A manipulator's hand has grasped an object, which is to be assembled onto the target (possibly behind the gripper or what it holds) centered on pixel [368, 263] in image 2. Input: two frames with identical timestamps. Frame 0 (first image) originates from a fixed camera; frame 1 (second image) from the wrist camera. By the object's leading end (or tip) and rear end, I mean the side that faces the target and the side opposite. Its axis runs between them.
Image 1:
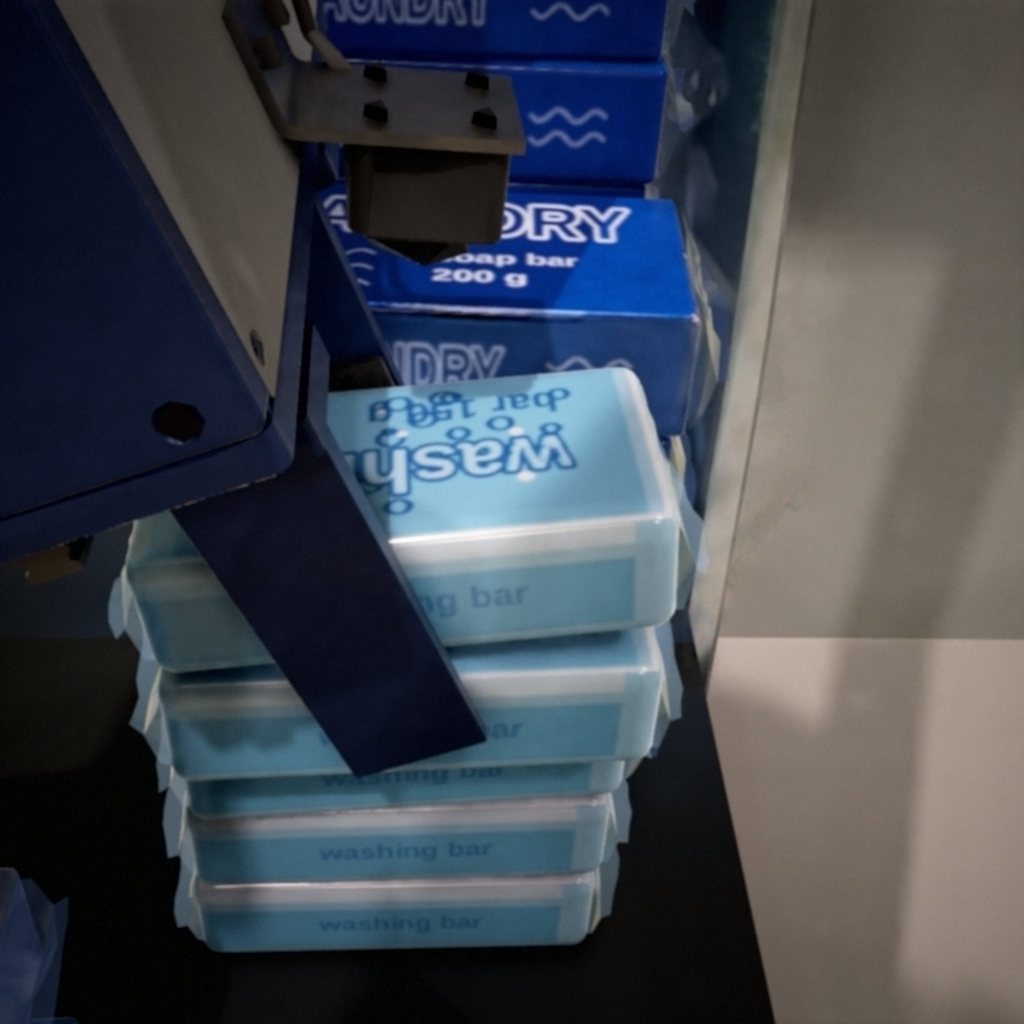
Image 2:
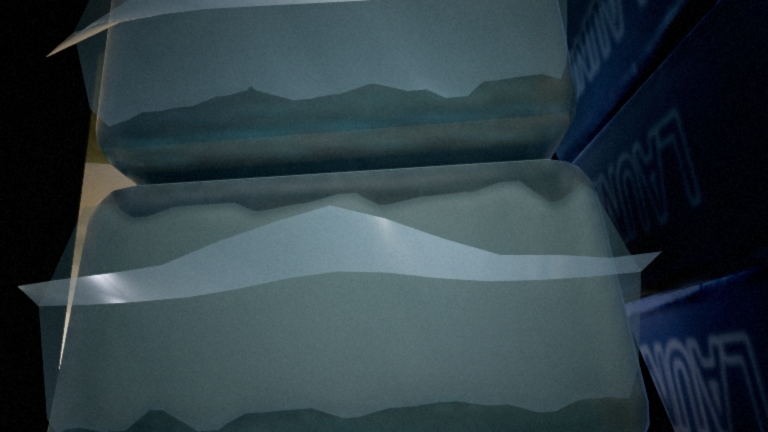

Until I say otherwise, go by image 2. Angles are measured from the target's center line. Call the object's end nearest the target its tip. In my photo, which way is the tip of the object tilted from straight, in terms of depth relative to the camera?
Away from the camera
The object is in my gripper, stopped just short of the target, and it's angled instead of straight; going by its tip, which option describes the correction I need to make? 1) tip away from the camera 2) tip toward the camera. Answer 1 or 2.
2
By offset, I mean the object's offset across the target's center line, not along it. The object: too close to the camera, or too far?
Too far
